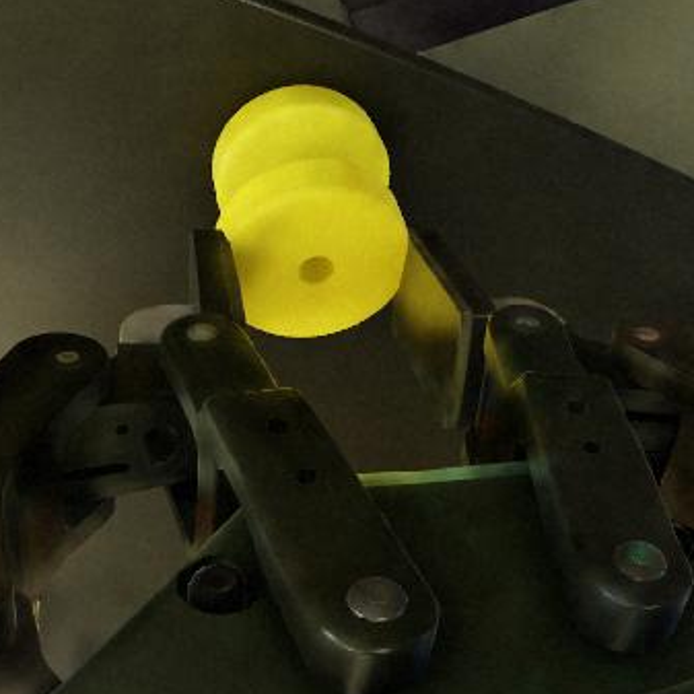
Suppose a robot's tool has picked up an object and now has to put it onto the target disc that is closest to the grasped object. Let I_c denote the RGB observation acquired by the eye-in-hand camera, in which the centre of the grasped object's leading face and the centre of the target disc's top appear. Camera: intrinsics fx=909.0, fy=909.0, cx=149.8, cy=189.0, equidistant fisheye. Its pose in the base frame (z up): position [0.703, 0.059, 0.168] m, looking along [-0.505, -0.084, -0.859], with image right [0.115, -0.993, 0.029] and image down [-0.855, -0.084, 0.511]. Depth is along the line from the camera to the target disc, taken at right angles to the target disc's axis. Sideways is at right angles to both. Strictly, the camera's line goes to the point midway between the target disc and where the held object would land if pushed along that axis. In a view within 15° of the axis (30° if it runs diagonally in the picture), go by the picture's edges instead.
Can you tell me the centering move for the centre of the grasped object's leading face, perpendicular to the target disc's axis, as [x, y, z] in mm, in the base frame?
[2.5, -1.6, 0.0]
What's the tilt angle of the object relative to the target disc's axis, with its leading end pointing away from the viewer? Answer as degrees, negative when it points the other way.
-5
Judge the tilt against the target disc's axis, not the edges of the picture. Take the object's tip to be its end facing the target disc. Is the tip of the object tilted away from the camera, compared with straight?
No
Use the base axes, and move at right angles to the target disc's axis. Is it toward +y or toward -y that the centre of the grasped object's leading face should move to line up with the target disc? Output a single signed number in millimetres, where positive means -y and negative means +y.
2
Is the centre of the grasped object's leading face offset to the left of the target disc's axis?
yes
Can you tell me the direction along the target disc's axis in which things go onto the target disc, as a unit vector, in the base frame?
[0.00, 0.00, -1.00]
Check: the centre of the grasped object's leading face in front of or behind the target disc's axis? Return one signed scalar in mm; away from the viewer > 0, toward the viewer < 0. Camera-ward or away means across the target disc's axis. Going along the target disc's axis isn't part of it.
1
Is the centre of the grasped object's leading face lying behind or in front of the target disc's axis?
behind
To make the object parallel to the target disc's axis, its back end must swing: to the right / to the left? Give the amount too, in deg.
2 deg right
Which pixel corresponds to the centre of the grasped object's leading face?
x=307, y=233
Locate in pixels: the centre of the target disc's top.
x=305, y=186
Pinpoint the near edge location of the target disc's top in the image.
x=280, y=111
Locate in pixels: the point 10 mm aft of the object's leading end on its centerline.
x=315, y=267
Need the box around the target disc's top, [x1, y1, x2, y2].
[218, 106, 390, 258]
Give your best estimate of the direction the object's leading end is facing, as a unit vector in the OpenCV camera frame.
[-0.03, -0.59, 0.80]
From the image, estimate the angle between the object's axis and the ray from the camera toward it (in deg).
41
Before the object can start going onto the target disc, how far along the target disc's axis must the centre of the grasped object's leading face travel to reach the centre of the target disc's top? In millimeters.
14 mm
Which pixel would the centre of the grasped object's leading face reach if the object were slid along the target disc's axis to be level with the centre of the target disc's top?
x=295, y=196
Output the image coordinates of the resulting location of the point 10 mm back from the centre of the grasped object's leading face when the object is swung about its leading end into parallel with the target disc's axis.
x=316, y=263
